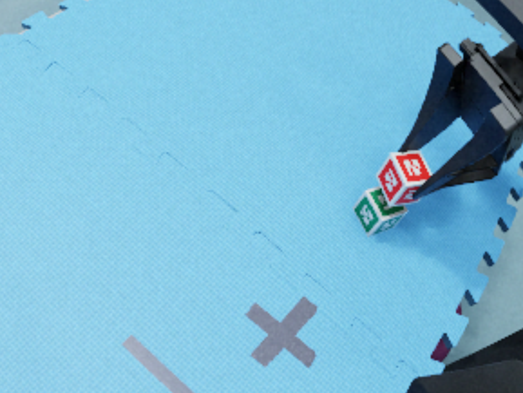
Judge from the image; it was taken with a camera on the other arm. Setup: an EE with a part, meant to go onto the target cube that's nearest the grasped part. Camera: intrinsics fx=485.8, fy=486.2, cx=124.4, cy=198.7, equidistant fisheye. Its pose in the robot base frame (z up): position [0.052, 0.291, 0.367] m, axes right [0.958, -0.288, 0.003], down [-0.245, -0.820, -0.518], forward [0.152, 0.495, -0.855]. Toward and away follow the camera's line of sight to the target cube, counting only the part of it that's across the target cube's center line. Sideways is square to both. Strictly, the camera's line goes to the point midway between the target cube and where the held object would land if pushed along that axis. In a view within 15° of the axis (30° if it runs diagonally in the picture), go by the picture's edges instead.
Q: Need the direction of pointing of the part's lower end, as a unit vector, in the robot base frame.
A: [0.00, -0.01, -1.00]
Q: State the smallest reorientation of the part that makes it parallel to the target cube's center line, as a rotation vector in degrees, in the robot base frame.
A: [0, 0, 0]
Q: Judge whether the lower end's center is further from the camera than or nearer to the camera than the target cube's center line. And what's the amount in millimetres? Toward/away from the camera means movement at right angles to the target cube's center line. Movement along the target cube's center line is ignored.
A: Unclear from this view: probably between 5.0 mm nearer and 5.0 mm further. I'd look again from closer, or from another side.
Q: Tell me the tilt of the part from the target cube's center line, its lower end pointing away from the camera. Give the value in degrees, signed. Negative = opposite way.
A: 0
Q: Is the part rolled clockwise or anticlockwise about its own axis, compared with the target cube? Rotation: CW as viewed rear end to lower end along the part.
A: clockwise
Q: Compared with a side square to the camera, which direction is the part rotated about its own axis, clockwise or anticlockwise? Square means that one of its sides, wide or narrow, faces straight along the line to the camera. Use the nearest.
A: clockwise
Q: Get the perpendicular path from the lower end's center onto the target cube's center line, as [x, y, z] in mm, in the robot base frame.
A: [-2.1, -0.9, 0.0]
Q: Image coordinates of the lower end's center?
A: (396, 188)
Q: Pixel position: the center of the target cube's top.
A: (387, 200)
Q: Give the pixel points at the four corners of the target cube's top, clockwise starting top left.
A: (364, 190), (391, 181), (408, 211), (382, 221)
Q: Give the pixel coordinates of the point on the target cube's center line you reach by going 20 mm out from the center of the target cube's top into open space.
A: (396, 188)
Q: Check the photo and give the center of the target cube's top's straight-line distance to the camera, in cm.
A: 45.6 cm
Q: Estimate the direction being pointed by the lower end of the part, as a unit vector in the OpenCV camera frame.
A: [0.00, 0.52, 0.85]
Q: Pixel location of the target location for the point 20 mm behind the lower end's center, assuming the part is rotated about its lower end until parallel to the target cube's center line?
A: (407, 176)
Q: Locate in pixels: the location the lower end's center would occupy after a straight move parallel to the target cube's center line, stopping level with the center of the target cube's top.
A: (388, 199)
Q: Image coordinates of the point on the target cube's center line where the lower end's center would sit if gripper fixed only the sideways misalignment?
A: (395, 190)
